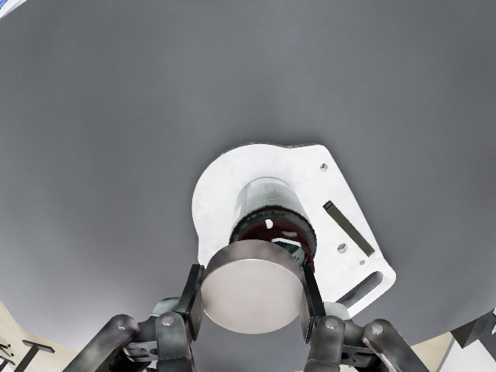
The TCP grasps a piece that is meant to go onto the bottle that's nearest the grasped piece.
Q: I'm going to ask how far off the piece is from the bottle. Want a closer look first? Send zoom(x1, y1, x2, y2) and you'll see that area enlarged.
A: zoom(140, 122, 390, 372)
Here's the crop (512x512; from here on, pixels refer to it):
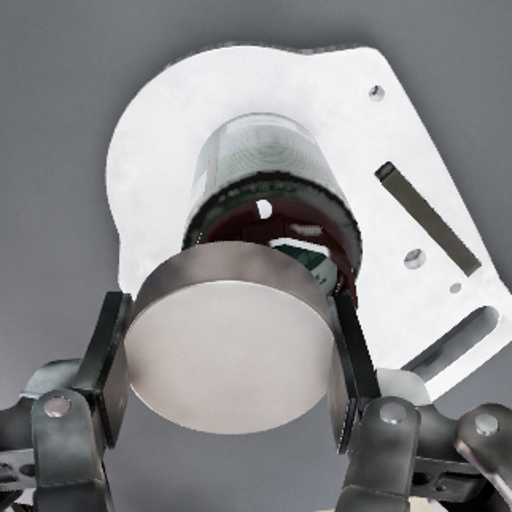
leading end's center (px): (231, 324)
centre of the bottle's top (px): (279, 308)
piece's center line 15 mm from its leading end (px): (230, 360)
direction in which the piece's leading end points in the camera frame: [0.03, -0.29, 0.96]
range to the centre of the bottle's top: 15.4 cm
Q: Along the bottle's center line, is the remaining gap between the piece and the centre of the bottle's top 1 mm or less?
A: no
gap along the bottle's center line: 10 mm
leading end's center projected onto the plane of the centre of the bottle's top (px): (231, 303)
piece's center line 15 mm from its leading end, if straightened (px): (230, 360)
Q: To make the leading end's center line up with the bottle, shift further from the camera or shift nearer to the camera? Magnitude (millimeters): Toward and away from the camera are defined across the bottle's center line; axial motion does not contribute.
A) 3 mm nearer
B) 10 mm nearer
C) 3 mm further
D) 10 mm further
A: C
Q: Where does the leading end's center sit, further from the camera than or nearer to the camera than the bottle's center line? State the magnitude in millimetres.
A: nearer, 3 mm
